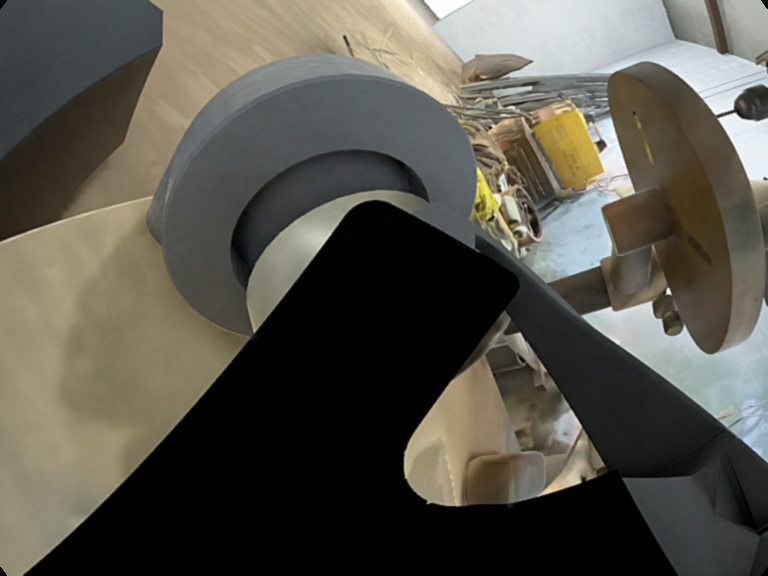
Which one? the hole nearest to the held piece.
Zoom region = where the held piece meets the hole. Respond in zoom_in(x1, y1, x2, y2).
zoom_in(110, 100, 490, 480)
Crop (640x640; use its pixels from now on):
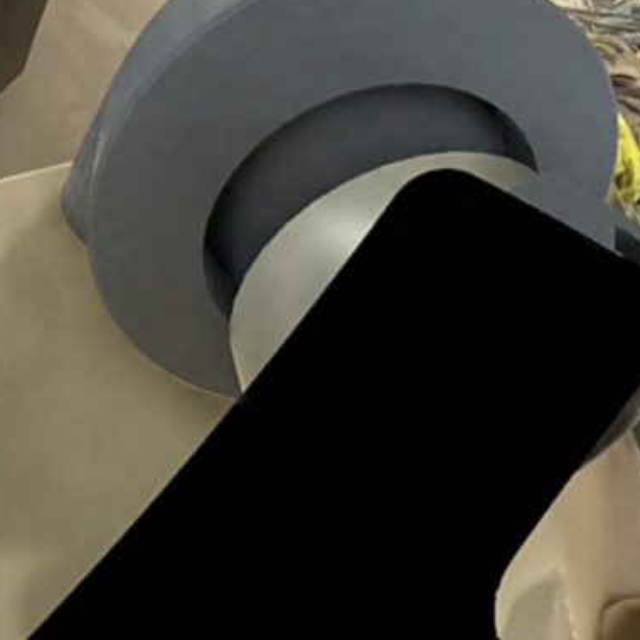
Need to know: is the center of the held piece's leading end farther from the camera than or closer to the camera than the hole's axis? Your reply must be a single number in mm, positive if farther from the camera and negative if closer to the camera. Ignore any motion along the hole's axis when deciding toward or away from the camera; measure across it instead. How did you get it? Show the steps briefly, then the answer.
Leading end at [410, 304], hole at [381, 244]
Gap along the axis ≈ 11.7 mm
Pushed straight in, it lands at [386, 253]
Its miss has a component of 10.4 px farther from the camera
Scale that way ≈ 4.11 px/mm
Offset = 10.4 / 4.11 = 2.5 mm
=> 2.5
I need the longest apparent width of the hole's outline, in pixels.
353 px
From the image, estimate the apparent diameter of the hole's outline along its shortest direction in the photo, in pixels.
251 px
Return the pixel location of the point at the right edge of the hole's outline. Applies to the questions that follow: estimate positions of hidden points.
[538, 173]
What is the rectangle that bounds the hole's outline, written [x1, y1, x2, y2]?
[202, 83, 537, 356]
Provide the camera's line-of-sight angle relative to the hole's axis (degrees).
47°
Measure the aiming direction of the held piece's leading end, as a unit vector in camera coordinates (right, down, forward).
[-0.43, -0.73, 0.53]
